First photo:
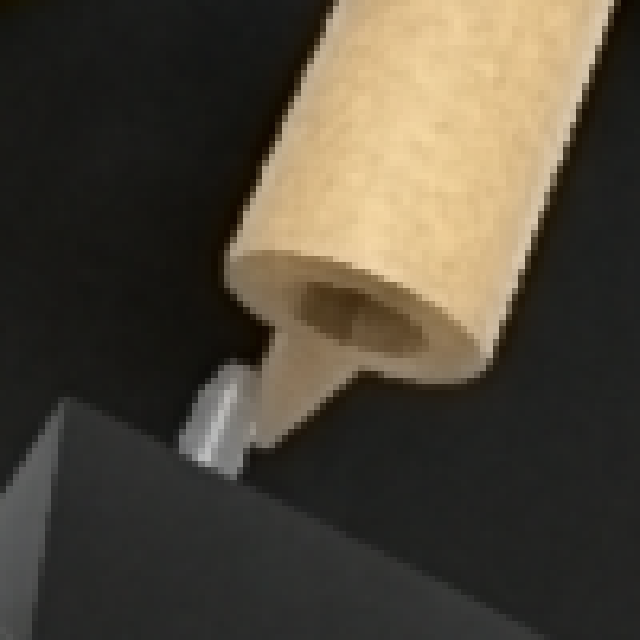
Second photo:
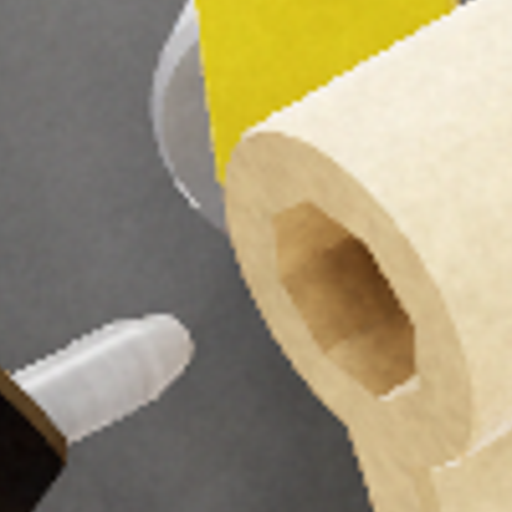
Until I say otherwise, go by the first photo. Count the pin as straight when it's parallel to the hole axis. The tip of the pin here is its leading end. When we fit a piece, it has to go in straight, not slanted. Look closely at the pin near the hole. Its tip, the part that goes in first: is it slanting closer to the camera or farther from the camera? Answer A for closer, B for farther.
B

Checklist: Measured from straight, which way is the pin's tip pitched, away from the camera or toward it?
The tip is pitched 4° away from the camera.

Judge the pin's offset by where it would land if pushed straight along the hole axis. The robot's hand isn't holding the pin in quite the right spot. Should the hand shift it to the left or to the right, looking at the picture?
It should shift it to the right.

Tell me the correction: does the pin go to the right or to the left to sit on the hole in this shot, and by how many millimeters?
To the right, 8.1 millimeters

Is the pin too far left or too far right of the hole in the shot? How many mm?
Left, 8.1 mm
